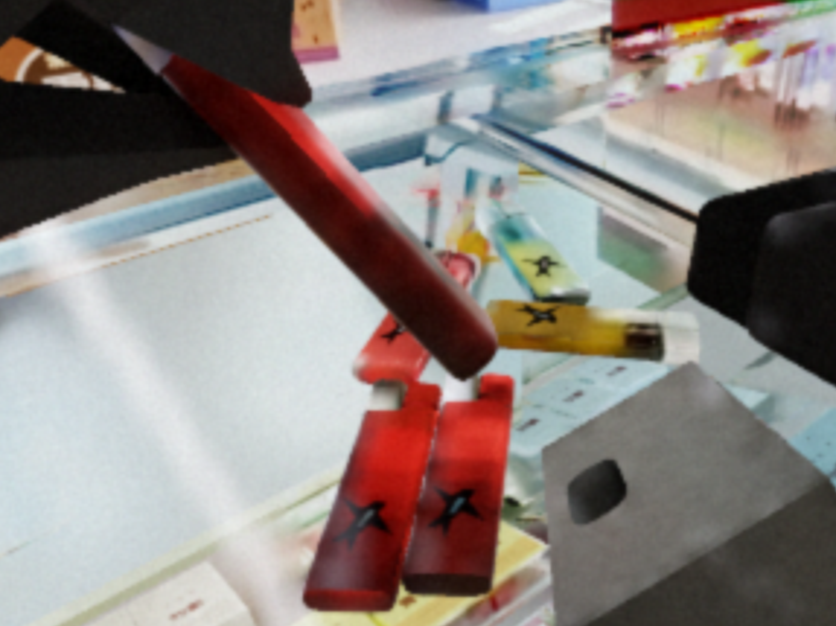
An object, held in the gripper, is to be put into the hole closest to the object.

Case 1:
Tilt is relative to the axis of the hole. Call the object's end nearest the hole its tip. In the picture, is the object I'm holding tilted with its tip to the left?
No
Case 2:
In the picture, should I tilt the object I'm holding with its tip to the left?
Yes
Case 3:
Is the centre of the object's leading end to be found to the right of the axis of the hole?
No
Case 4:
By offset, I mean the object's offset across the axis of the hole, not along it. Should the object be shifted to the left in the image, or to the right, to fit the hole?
It should be shifted to the right.
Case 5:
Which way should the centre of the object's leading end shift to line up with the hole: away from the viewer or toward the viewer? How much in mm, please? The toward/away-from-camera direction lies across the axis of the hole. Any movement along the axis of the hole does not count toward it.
5 mm toward
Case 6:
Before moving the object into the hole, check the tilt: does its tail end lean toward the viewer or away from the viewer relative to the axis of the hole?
Toward
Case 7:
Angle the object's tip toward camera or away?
toward
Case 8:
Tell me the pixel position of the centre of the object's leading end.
(478, 352)
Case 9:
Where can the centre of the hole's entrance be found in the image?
(595, 489)
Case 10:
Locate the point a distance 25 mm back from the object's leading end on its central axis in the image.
(381, 248)
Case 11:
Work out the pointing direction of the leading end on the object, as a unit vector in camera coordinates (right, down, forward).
[0.62, 0.73, 0.29]
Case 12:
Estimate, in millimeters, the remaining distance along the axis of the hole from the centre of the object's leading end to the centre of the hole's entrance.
31 mm
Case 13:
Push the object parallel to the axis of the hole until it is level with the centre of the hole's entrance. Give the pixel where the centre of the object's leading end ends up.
(567, 495)
